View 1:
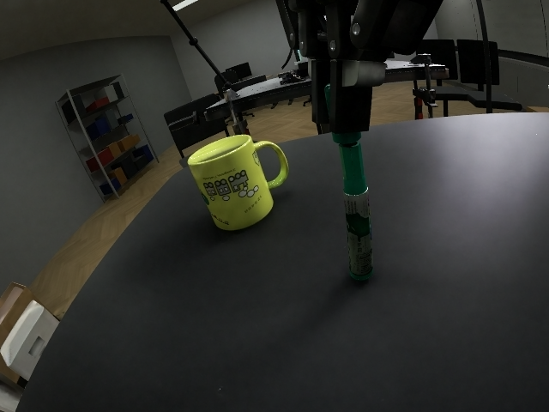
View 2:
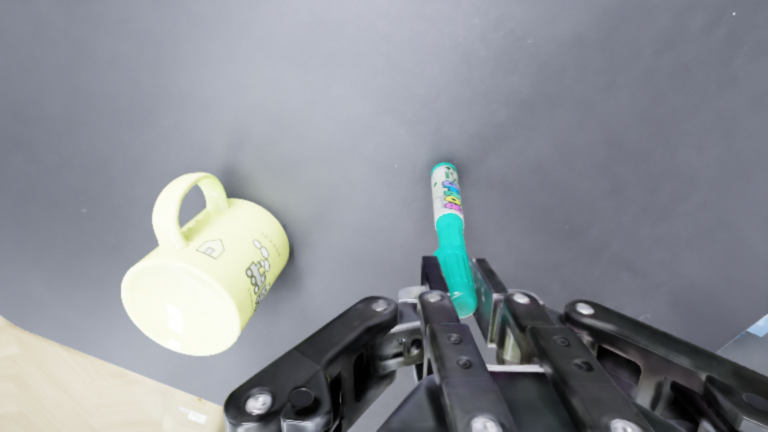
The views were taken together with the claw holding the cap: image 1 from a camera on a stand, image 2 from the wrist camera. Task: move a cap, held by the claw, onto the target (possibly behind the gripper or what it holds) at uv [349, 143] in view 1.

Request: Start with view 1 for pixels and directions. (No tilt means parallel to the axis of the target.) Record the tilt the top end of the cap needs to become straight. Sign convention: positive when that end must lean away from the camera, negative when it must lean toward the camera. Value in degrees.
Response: 5.3°
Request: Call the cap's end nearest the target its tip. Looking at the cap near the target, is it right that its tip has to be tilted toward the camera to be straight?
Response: Yes
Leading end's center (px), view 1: (346, 137)
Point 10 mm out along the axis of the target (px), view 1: (346, 127)
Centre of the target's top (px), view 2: (452, 255)
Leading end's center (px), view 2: (449, 259)
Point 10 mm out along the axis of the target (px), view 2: (454, 266)
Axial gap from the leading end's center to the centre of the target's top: 3.4 mm
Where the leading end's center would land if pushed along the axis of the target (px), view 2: (449, 255)
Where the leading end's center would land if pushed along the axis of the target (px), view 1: (347, 142)
